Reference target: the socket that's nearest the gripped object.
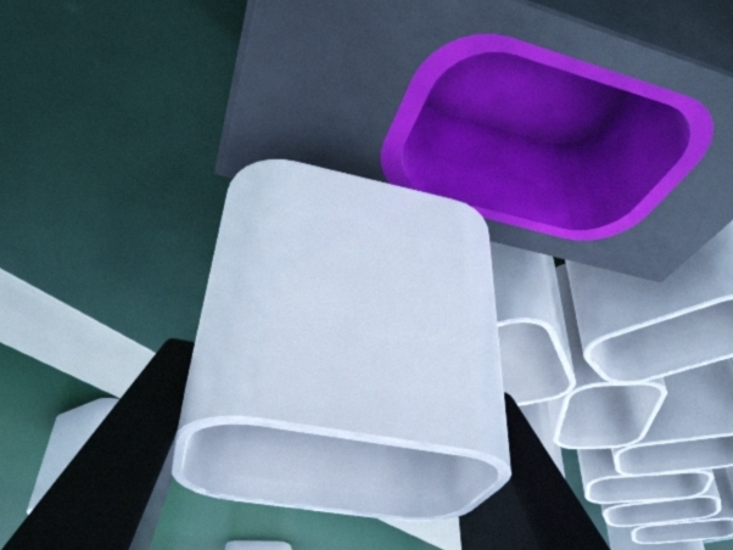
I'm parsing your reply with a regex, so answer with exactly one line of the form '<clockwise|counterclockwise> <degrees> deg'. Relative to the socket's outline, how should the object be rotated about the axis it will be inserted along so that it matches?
clockwise 2 deg

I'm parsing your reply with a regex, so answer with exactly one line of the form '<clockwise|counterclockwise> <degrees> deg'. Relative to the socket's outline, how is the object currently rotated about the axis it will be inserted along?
counterclockwise 2 deg

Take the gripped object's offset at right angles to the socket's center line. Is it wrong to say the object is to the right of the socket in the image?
Yes

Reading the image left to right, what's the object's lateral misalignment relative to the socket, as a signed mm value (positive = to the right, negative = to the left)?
-33 mm

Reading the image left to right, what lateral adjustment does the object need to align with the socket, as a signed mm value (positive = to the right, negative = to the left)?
+33 mm
